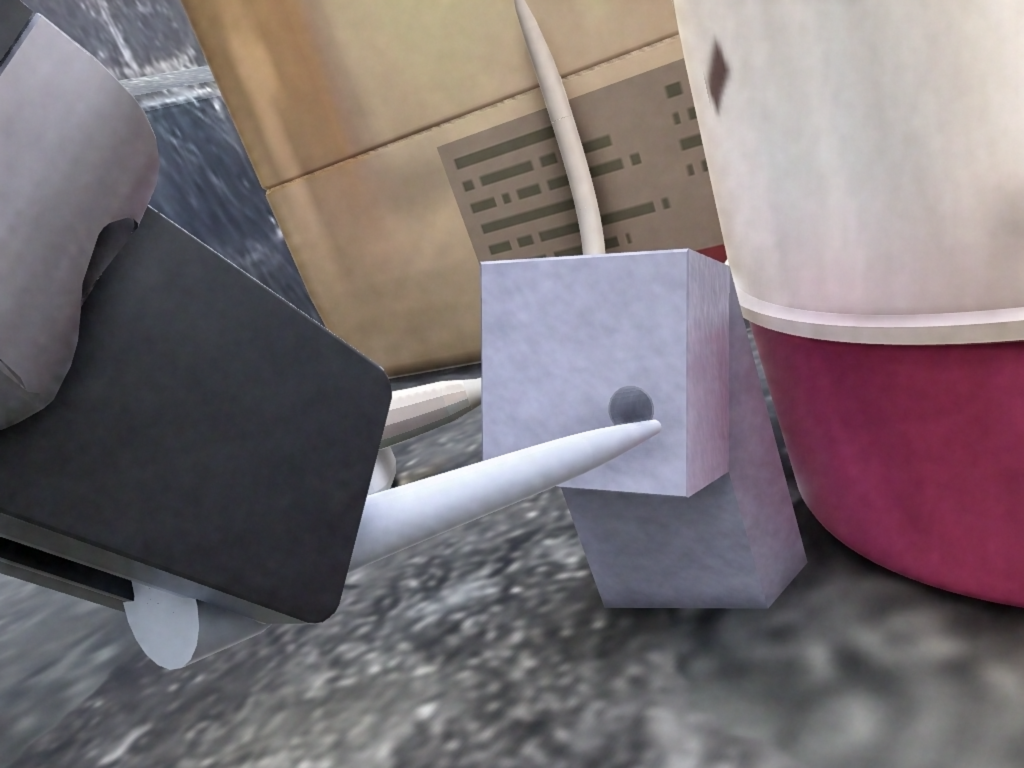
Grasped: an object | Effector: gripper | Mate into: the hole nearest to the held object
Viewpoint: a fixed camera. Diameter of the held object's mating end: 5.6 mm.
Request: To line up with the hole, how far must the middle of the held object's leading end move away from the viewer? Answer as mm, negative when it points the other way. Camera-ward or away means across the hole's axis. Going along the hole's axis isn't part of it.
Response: 6.7
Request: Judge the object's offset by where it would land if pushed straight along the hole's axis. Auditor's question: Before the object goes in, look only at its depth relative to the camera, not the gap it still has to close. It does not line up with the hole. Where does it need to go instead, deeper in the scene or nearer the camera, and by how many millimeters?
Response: Deeper in the scene, 6.7 mm
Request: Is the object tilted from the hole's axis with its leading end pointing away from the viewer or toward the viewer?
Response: Toward
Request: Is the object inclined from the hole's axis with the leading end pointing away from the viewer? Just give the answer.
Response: No
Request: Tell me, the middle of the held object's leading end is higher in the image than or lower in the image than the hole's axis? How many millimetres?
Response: Lower, 3.9 mm
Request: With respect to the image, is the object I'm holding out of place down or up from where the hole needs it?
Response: down
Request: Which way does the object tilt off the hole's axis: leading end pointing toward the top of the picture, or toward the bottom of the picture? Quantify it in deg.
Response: Up, 1.8°
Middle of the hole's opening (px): [630, 409]
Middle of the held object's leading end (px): [654, 426]
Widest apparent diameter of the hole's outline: 44 px
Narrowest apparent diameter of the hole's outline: 42 px
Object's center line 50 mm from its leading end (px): [469, 493]
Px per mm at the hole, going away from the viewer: 5.3
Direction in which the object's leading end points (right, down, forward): [0.57, -0.11, 0.82]
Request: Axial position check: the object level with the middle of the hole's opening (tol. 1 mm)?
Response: No
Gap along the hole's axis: 10.0 mm
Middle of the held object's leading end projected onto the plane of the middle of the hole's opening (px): [671, 421]
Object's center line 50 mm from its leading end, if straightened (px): [519, 467]
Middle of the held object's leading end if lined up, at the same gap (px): [611, 413]
